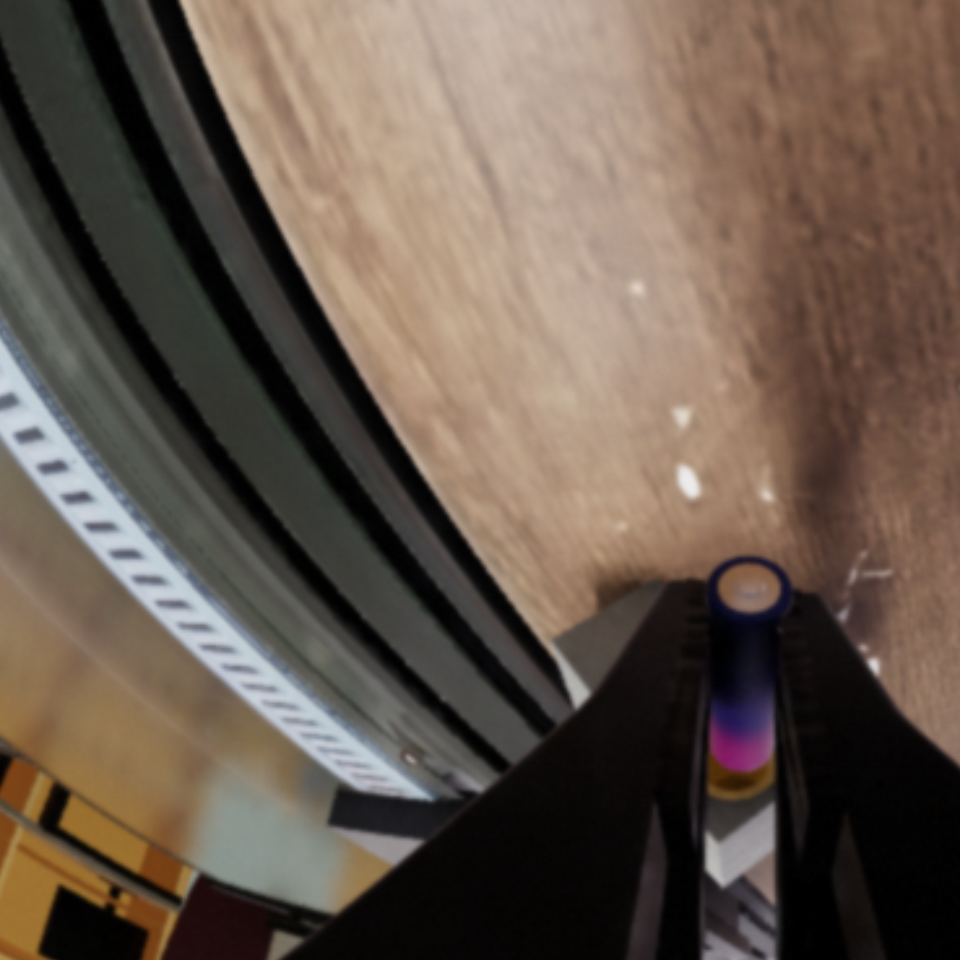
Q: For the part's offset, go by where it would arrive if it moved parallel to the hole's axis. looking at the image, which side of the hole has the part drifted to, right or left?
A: right
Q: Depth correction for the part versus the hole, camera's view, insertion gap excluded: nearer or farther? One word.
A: farther
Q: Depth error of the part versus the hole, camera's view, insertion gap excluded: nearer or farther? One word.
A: nearer
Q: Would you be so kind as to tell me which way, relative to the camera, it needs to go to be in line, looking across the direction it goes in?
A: Away from the camera
